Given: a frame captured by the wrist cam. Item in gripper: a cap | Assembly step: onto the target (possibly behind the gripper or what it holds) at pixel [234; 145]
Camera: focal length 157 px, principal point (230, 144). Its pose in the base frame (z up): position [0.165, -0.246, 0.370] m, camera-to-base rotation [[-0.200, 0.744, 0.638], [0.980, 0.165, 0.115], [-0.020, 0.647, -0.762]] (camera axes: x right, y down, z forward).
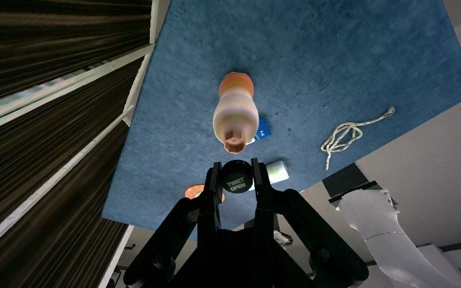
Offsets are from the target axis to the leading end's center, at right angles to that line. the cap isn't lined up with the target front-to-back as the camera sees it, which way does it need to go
forward, toward the camera
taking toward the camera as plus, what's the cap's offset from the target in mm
-5.8 mm
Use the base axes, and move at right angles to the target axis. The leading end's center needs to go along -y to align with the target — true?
yes
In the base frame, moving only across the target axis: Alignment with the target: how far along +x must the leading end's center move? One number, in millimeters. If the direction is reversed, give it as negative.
-5.0
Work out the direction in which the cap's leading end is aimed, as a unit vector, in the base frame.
[0.10, 0.03, -0.99]
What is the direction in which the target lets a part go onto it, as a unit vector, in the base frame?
[0.00, 0.00, -1.00]
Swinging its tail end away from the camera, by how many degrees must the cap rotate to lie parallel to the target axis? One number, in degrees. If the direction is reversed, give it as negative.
6
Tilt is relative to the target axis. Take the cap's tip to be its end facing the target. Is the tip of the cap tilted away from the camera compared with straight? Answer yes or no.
yes
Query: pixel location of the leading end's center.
(237, 171)
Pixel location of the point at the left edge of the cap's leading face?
(221, 171)
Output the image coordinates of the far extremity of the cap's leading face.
(237, 182)
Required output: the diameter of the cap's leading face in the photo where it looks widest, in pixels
31 px
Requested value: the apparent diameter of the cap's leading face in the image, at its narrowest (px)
22 px
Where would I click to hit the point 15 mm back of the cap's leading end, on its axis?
(237, 182)
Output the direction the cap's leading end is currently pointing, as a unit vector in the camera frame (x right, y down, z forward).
[0.03, -0.56, 0.82]
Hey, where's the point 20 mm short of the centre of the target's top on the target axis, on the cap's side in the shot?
(234, 157)
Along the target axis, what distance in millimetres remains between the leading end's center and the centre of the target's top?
35.1 mm
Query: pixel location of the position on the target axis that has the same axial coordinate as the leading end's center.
(234, 167)
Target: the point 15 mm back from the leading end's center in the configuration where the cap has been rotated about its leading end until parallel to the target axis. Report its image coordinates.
(237, 183)
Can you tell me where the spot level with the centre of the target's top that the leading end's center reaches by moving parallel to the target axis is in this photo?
(236, 149)
